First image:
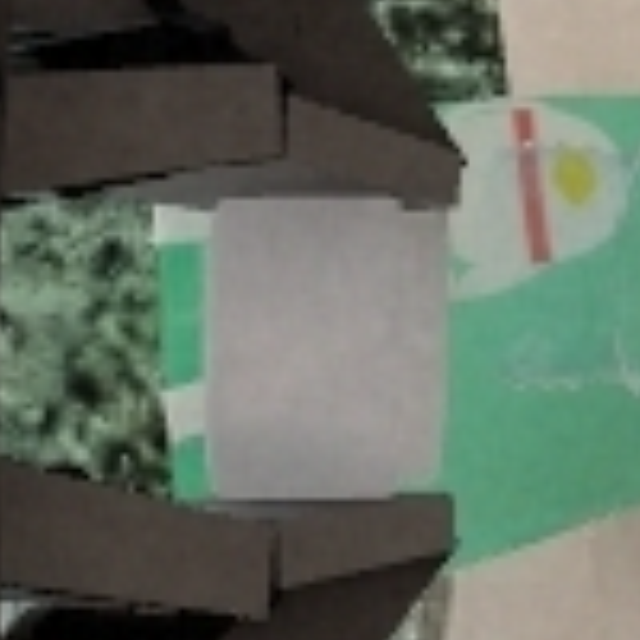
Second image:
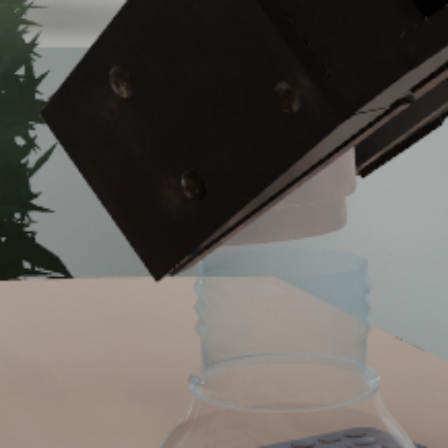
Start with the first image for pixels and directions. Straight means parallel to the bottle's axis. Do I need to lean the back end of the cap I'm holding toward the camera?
Yes.
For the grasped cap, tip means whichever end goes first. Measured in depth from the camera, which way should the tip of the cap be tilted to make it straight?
Away from the camera
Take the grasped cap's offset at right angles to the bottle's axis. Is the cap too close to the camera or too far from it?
Too far
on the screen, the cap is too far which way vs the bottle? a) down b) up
a
